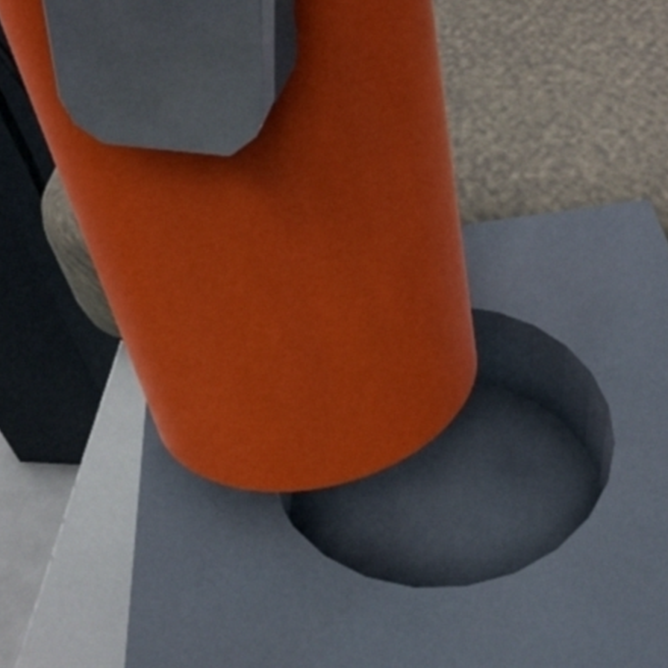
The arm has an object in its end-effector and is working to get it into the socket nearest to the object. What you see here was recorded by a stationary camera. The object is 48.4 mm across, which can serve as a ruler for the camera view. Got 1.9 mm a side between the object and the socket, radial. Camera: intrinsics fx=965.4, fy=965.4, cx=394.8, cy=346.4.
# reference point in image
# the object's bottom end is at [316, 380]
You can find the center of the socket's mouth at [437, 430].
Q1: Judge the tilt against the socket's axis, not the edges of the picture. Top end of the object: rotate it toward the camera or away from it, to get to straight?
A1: Toward
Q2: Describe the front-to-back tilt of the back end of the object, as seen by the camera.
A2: Leaning away from the camera
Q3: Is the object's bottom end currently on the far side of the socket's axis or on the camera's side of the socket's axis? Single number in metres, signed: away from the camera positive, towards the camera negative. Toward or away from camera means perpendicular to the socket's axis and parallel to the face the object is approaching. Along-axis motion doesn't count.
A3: 0.0067
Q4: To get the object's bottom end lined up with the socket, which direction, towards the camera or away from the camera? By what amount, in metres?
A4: towards, 0.0067 m
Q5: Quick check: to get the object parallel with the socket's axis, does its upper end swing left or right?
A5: right
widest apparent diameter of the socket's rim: 347 px
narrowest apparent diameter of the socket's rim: 279 px
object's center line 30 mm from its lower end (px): [272, 202]
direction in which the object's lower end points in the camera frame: [0.15, 0.80, 0.58]
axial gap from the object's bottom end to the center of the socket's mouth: 0.0083 m
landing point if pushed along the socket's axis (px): [324, 413]
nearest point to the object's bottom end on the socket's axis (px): [434, 396]
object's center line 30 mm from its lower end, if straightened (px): [282, 229]
